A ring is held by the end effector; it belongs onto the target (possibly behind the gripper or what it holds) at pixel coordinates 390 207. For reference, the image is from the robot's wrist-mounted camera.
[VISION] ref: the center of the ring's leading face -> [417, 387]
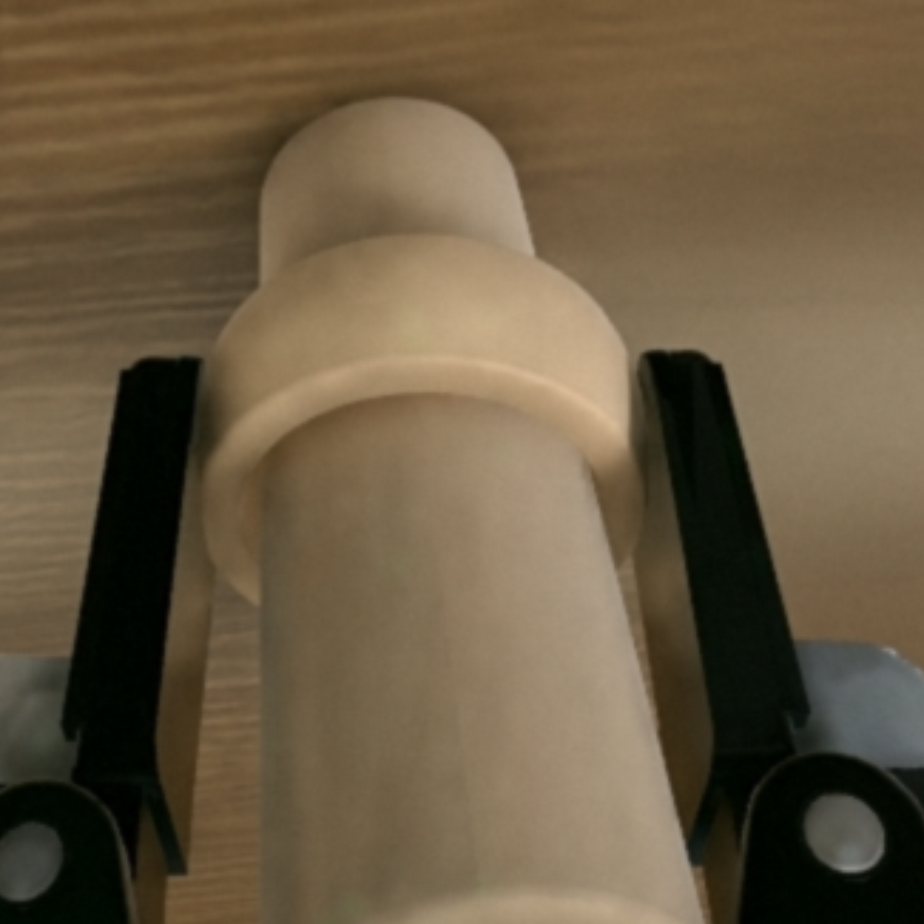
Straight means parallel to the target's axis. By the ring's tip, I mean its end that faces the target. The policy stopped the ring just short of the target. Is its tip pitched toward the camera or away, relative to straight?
Its tip is pitched toward the camera.

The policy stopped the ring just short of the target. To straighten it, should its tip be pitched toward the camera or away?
Its tip should be pitched away from the camera.

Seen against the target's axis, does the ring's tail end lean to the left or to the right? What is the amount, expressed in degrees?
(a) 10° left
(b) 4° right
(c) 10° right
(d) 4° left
d

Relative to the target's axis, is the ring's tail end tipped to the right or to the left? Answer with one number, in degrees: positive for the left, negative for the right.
4
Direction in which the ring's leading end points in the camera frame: [-0.02, -0.60, 0.80]
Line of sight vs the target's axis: 36°

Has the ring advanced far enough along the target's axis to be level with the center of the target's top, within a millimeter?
No
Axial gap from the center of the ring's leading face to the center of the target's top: 29.5 mm
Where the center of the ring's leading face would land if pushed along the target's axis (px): [394, 209]
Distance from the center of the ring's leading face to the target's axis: 0.6 mm
